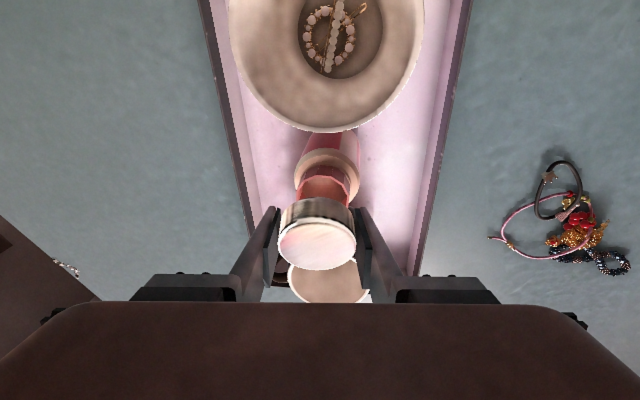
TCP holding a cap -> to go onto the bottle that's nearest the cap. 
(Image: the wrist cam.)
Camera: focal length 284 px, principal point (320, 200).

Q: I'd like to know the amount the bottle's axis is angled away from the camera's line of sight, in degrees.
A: 32 deg
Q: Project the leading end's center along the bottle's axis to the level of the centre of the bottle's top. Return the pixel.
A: (322, 198)
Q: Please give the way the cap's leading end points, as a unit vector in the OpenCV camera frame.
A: [0.01, -0.69, 0.73]
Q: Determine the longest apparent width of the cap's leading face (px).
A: 72 px
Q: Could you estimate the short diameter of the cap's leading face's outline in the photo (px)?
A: 49 px
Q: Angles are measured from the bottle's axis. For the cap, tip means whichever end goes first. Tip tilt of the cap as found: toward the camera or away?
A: As found, the tip is tilted 11° toward the camera.
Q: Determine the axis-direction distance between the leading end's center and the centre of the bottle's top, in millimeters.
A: 26.0 mm
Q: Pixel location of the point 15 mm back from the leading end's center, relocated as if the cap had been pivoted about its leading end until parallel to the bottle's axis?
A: (313, 238)
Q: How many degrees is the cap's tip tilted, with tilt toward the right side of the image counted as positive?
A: -9°
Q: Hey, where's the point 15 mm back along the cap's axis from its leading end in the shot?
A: (317, 243)
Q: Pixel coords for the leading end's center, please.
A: (317, 222)
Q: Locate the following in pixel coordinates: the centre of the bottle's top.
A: (322, 199)
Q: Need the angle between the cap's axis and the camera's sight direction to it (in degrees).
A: 48 deg
